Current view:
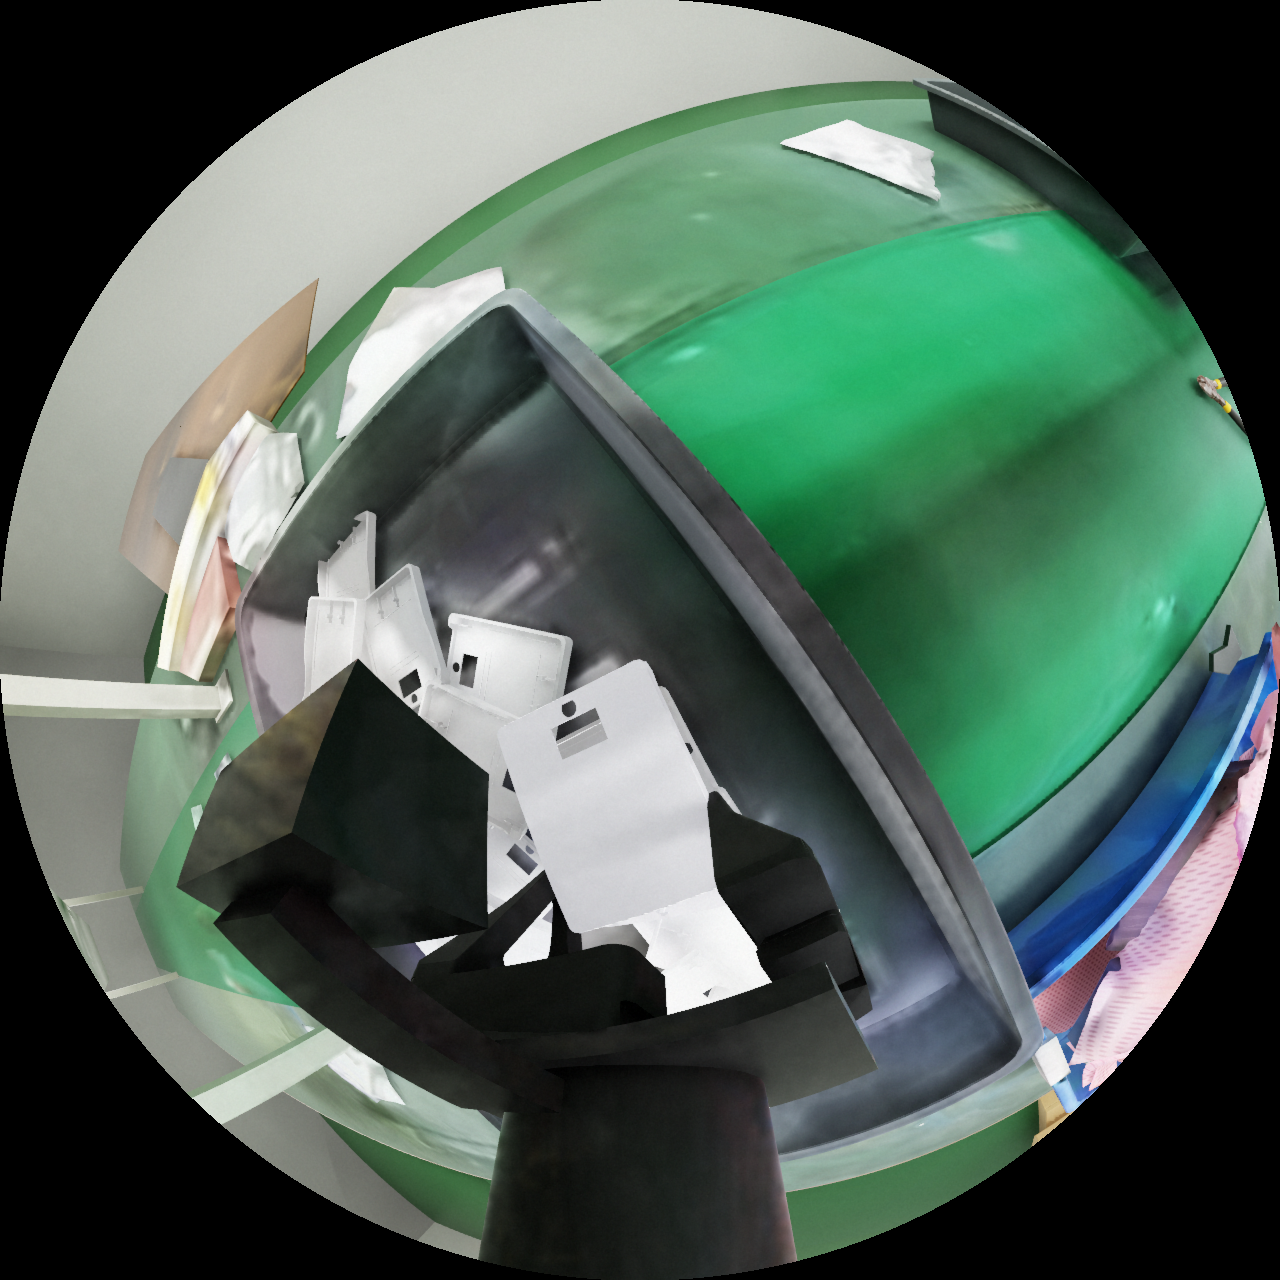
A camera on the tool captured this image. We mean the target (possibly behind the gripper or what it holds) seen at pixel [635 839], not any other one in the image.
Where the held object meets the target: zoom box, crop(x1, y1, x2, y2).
crop(360, 450, 860, 950)
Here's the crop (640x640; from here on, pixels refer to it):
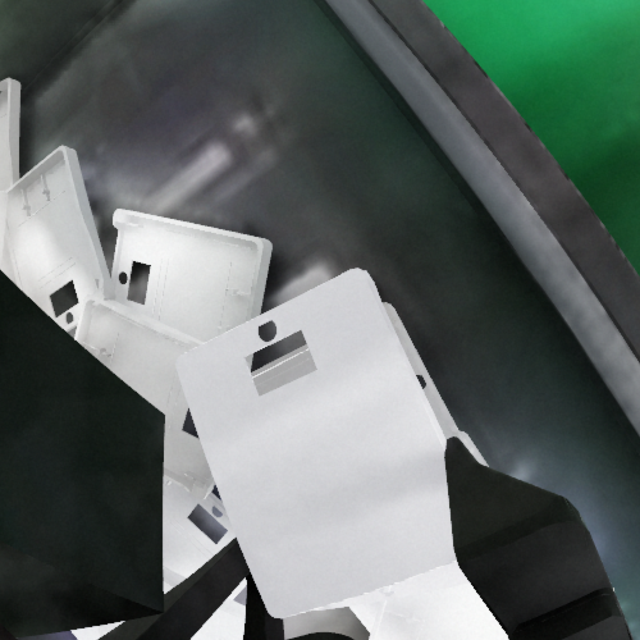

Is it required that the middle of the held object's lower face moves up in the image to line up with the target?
no

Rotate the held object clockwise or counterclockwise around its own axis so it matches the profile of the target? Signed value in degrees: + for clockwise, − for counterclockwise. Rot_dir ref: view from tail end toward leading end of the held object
7

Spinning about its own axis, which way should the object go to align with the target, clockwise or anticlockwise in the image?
It should go clockwise.

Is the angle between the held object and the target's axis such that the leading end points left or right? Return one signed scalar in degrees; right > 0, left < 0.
0

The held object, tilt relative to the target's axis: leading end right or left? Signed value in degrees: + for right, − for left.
0

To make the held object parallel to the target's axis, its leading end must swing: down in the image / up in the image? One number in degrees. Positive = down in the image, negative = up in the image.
-12

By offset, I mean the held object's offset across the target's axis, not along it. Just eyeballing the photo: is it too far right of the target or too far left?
It's too far right.

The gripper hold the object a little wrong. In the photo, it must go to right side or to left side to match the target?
Left side

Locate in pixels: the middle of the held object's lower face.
(325, 449)

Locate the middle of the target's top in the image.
(352, 498)

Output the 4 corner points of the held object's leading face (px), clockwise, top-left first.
(188, 361), (369, 271), (492, 539), (284, 612)

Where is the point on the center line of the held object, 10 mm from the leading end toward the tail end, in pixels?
(314, 451)

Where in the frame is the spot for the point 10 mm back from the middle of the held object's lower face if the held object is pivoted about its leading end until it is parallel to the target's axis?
(313, 458)

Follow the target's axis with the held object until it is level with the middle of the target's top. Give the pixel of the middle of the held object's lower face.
(354, 426)
